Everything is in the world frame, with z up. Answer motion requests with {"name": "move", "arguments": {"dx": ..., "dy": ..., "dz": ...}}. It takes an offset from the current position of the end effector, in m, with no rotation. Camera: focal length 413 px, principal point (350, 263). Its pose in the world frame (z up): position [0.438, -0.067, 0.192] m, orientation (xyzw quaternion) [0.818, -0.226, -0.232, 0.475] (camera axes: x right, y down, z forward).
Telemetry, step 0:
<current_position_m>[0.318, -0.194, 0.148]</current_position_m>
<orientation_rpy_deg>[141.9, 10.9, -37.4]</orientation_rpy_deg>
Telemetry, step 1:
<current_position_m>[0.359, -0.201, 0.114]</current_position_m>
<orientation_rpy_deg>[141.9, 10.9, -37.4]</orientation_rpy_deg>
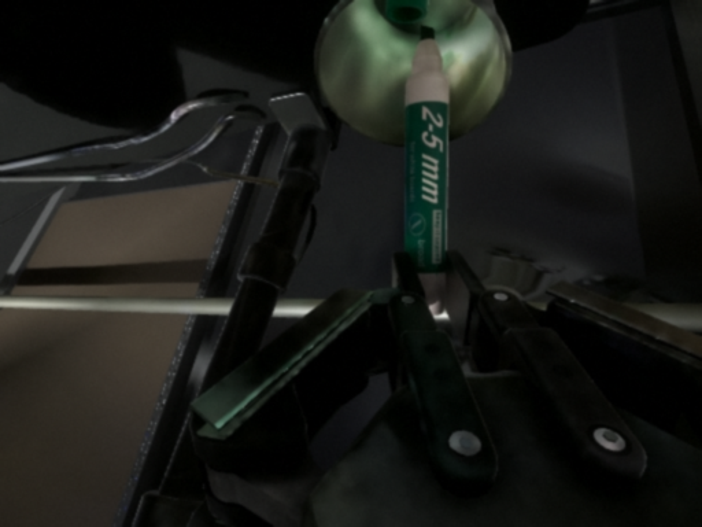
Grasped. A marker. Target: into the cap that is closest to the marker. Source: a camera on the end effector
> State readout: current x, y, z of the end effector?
[0.359, -0.201, 0.114]

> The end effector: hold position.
{"name": "move", "arguments": {"dx": 0.000, "dy": 0.000, "dz": 0.000}}

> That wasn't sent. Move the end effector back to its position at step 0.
{"name": "move", "arguments": {"dx": -0.041, "dy": 0.007, "dz": 0.034}}

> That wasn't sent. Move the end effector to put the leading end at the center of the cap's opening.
{"name": "move", "arguments": {"dx": -0.007, "dy": 0.005, "dz": -0.006}}
